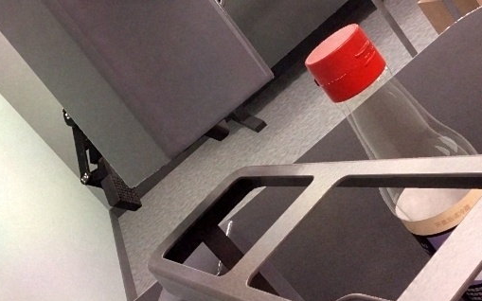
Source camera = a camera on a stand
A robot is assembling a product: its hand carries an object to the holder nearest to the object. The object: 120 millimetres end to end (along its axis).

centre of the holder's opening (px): (231, 220)
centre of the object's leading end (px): (198, 137)
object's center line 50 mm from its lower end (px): (99, 13)
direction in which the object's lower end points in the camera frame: [0.62, 0.78, 0.10]
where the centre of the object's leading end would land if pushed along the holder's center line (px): (260, 209)
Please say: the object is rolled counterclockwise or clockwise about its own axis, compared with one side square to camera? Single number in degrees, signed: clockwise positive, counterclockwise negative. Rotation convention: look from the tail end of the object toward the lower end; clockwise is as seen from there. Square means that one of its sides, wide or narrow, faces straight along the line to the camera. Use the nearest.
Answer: -24
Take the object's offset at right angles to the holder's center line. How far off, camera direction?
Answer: 11 mm too close to the camera.
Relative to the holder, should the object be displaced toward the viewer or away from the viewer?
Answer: Away from the viewer
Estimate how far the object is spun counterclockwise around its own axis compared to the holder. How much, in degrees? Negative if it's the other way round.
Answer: 5
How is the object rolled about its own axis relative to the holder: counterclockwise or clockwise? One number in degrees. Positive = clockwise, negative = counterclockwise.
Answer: -5
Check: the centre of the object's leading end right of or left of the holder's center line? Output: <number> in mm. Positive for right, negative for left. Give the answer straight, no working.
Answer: 10
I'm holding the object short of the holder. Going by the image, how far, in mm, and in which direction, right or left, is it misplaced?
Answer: 10 mm, right
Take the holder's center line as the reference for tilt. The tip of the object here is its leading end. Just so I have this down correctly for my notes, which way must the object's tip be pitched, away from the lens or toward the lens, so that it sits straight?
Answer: Away
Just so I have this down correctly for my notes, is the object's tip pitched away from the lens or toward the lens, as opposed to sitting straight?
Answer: Toward
